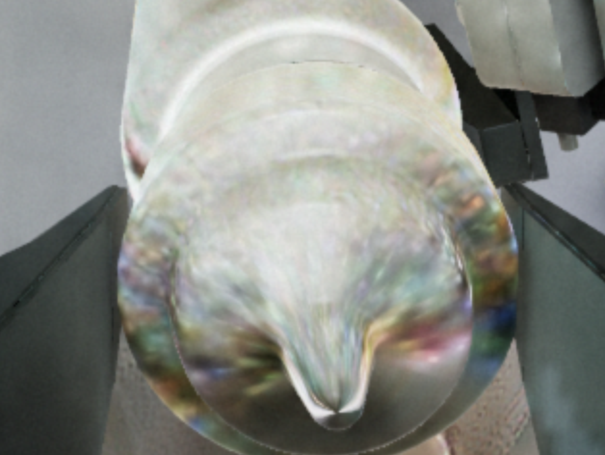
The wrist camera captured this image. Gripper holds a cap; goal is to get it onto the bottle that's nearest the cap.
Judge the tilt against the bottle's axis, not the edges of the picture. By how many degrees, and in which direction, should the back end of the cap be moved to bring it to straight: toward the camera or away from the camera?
4°, away from the camera
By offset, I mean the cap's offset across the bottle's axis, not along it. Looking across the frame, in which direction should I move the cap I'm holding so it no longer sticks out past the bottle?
To the right.
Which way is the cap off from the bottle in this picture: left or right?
left
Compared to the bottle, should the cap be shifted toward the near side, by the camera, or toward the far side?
Toward the far side, 1 mm.
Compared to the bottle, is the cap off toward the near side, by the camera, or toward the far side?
Toward the near side, 1 mm.
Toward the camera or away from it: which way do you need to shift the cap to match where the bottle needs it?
Away
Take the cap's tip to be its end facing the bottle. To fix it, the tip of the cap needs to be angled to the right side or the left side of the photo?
It needs to be angled to the left side.
